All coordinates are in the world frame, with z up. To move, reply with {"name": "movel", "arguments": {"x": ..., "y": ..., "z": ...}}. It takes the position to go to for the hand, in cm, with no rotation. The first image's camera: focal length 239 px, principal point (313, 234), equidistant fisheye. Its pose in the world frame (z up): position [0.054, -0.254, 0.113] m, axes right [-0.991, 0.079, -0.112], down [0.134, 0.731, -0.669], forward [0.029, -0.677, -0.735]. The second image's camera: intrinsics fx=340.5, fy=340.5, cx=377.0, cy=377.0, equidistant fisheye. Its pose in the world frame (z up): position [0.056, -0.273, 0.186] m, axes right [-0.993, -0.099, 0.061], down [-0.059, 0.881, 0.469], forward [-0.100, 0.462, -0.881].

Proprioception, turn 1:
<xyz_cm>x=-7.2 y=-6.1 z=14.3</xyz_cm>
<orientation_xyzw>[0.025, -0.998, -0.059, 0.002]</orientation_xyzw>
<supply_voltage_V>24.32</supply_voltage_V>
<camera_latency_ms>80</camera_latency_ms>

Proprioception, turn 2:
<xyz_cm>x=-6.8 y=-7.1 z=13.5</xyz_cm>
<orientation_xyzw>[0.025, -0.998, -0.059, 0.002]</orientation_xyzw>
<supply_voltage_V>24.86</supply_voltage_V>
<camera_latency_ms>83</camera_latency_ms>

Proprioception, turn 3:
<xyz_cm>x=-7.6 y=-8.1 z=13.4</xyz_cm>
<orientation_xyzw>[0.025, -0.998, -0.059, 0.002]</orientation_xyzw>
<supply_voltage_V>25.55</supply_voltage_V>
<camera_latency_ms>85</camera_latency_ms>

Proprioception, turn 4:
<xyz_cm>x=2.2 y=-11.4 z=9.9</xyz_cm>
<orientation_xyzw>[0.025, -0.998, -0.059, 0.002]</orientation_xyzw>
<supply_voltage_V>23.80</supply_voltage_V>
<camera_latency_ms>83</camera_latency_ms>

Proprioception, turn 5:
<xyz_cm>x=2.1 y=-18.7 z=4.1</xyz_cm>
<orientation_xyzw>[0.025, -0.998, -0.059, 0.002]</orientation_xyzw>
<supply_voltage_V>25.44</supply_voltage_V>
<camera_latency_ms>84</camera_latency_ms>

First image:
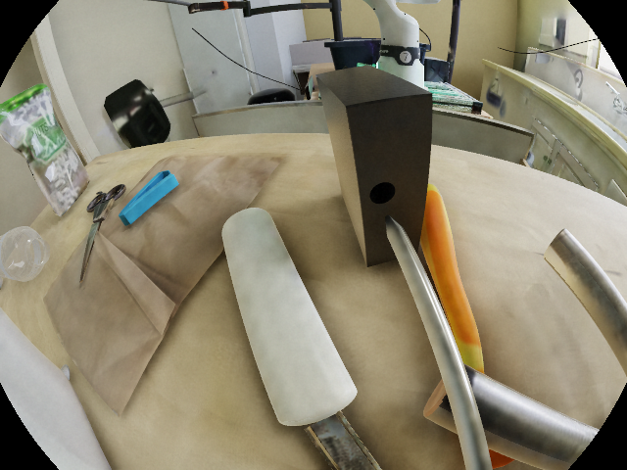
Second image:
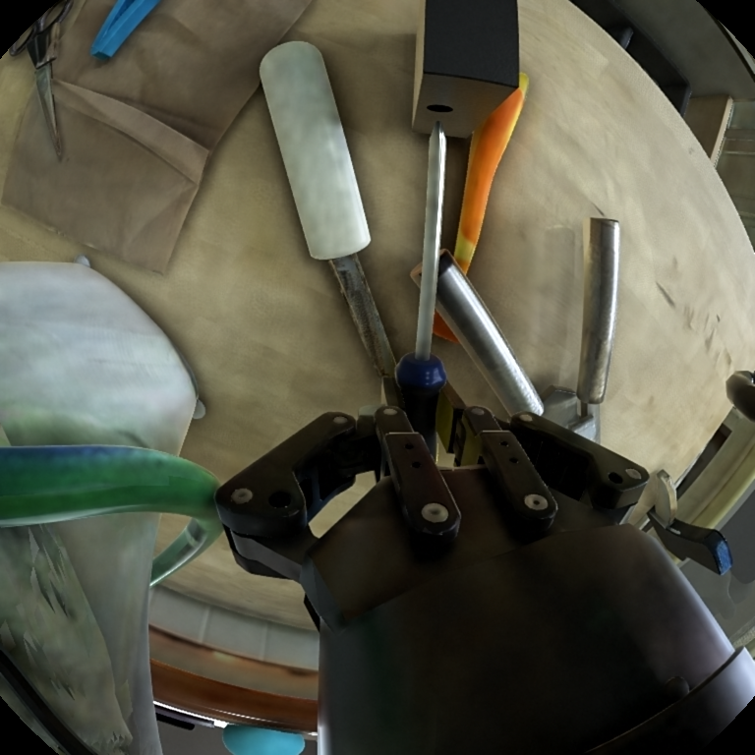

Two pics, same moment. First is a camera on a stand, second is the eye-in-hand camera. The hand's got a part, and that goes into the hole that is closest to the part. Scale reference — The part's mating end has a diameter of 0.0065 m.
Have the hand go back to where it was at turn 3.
{"name": "movel", "arguments": {"x": -7.6, "y": -8.1, "z": 13.4}}
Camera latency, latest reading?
84 ms
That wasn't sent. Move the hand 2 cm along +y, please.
{"name": "movel", "arguments": {"x": 2.1, "y": -16.7, "z": 4.1}}
